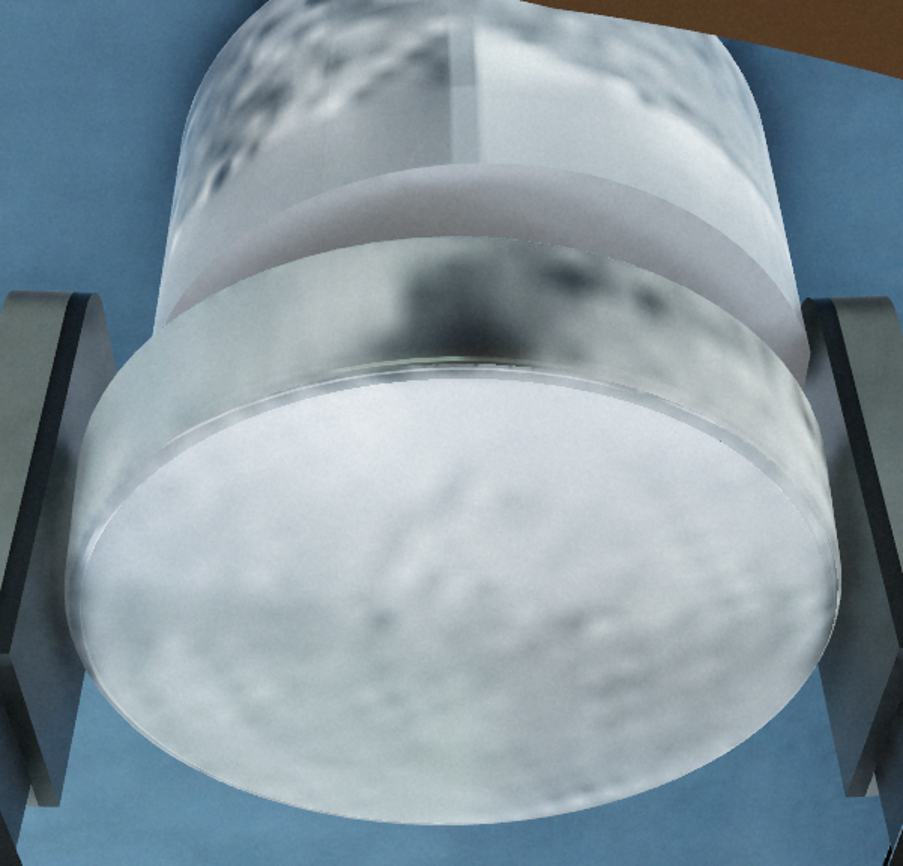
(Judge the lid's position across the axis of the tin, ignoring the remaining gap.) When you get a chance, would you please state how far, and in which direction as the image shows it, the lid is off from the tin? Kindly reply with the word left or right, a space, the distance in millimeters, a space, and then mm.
left 2.5 mm
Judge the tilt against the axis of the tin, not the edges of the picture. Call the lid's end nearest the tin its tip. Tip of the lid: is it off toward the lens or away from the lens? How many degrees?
Toward the lens, 3°
